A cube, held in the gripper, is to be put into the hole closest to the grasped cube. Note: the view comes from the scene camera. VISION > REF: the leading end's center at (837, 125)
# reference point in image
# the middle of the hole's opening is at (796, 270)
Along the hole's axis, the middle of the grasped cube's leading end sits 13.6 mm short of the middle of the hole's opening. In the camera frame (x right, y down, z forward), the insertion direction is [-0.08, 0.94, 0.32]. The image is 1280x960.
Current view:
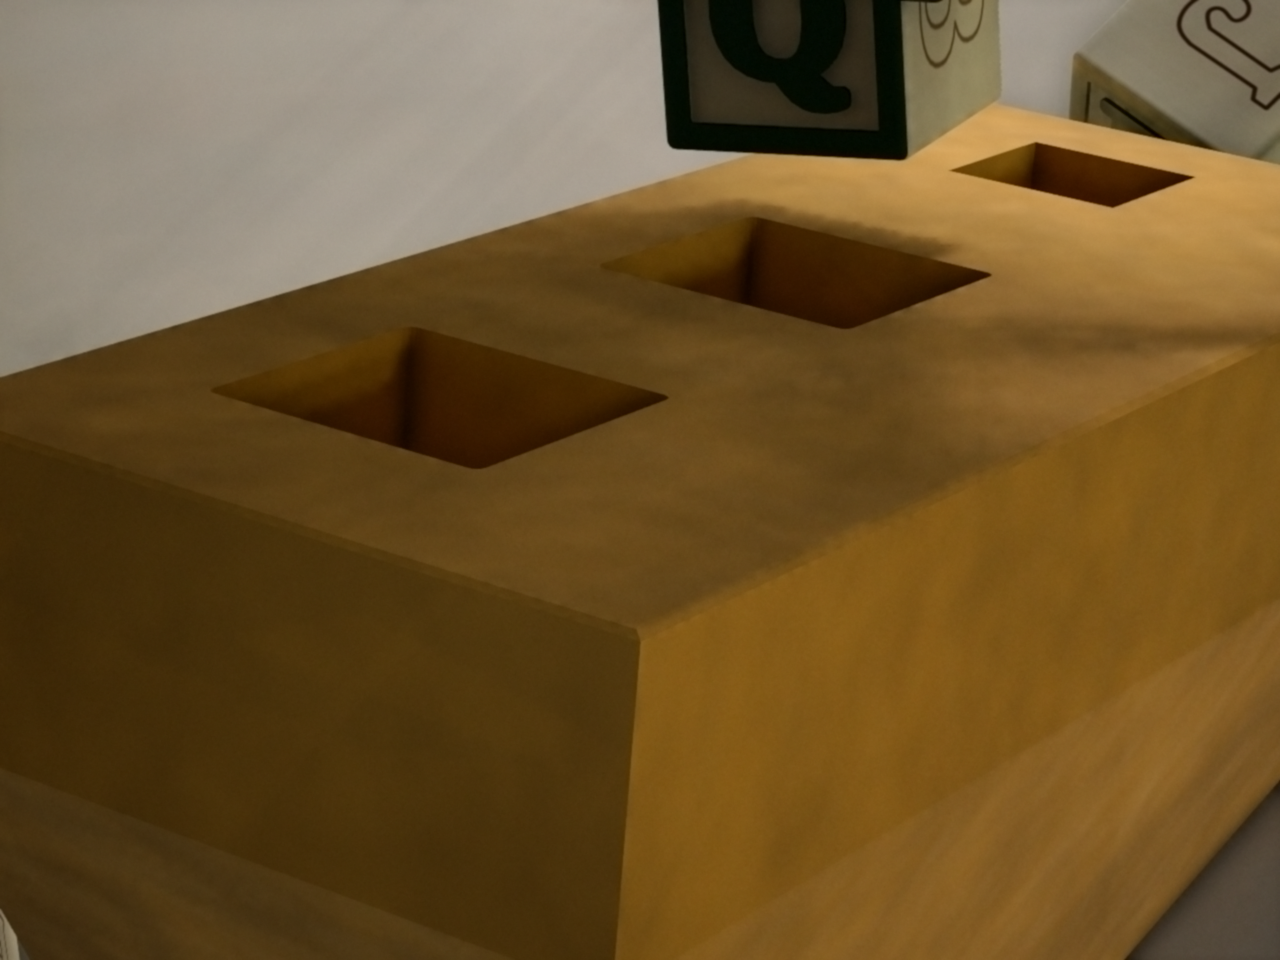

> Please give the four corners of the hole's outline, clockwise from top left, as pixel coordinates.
(593, 266), (751, 215), (995, 274), (847, 330)

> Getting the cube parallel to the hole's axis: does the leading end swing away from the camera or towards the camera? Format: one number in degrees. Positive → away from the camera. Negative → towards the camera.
-1

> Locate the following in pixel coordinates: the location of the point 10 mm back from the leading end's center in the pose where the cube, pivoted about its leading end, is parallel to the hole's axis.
(845, 41)

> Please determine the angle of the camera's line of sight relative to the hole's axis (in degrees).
75°

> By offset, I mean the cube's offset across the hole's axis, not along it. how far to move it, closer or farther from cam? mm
closer, 15.3 mm

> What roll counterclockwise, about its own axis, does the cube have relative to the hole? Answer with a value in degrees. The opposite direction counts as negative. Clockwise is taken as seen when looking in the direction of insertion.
+8

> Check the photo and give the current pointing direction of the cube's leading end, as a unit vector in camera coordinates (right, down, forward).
[0.07, 0.94, 0.32]

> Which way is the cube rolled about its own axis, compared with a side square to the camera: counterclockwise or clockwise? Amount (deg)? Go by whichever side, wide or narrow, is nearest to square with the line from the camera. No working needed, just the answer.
clockwise, 24°

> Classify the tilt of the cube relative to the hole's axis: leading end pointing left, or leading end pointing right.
right

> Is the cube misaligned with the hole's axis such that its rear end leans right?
no

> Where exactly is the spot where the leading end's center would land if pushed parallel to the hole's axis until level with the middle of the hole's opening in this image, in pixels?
(826, 238)

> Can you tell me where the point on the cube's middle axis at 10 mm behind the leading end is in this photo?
(832, 41)

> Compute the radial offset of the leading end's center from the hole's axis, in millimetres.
15.6 mm
